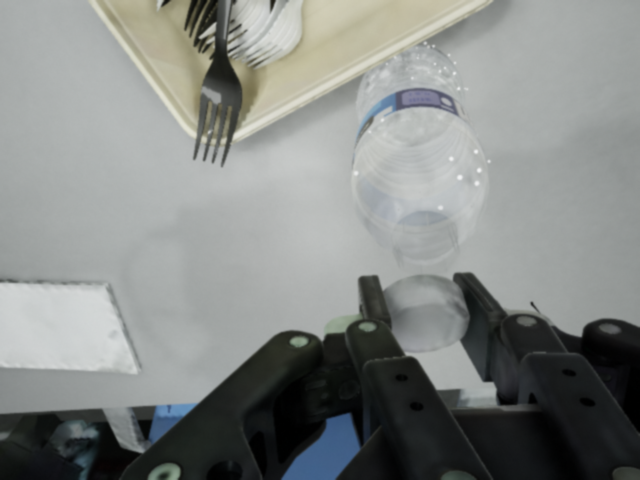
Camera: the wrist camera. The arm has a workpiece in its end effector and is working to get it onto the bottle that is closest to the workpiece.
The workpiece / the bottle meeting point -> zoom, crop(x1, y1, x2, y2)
crop(340, 140, 520, 320)
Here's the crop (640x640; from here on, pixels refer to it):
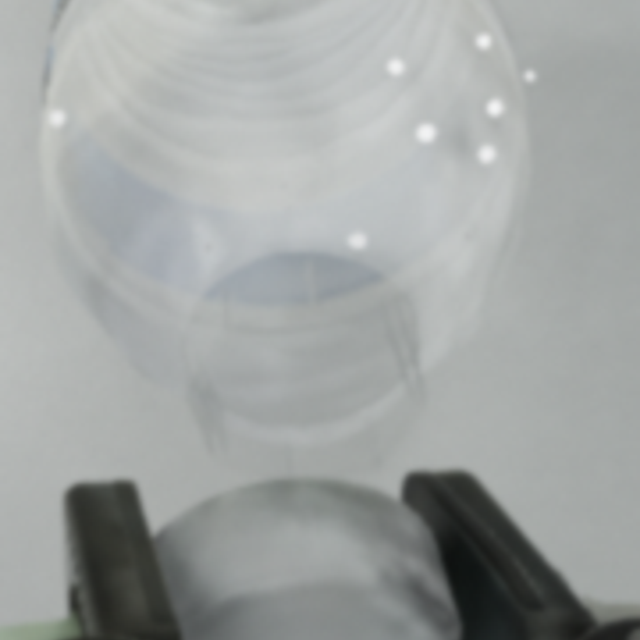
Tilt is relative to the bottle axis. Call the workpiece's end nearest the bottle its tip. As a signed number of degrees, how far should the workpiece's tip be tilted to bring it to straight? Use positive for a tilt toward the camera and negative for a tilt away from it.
-12°
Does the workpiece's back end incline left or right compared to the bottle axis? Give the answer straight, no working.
right
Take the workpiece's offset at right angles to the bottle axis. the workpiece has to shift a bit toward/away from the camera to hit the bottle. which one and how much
toward, 8.1 mm
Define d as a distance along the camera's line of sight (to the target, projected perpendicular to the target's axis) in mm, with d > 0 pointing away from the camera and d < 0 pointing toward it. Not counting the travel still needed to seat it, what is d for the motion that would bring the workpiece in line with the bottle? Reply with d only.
-8.1
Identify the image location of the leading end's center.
(280, 572)
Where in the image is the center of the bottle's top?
(305, 399)
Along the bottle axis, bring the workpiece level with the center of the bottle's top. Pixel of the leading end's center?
(272, 465)
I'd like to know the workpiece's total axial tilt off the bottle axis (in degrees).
13
